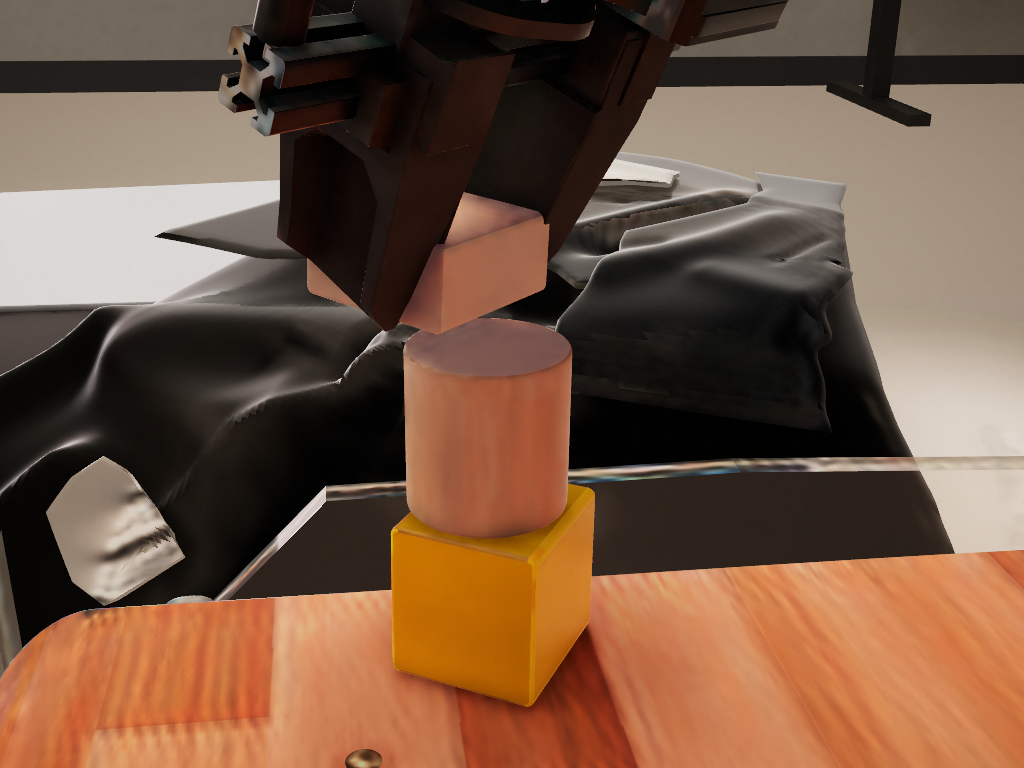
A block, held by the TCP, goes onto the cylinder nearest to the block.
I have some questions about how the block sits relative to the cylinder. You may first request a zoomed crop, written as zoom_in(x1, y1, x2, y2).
zoom_in(150, 80, 700, 630)
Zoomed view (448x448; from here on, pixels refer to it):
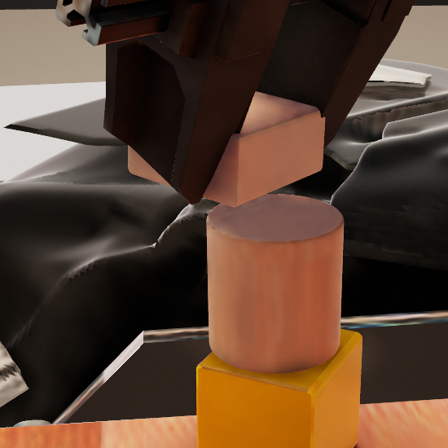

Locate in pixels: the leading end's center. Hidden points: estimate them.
(226,172)

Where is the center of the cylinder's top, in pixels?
(275,215)

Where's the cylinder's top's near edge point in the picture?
(277,241)

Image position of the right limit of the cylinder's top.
(344,215)

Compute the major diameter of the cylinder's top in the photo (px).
138 px

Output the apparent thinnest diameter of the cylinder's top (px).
48 px

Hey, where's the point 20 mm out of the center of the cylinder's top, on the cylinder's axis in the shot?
(275,123)

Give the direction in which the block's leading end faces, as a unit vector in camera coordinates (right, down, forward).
[-0.05, 0.91, 0.40]

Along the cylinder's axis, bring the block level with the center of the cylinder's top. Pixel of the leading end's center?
(226,208)

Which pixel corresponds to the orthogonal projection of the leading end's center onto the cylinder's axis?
(275,179)

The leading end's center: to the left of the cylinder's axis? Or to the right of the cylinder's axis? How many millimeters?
Left, 10.3 mm

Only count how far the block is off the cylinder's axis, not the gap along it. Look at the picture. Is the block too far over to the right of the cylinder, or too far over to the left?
left

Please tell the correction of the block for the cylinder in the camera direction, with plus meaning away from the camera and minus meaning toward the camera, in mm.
-4.5 mm

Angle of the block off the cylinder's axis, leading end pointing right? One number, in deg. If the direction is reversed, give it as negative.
-2

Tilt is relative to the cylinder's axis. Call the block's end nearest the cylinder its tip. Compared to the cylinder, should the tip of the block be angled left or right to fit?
Right.

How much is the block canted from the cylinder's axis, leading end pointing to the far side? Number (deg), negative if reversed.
1

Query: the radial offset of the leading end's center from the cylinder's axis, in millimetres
11.2 mm
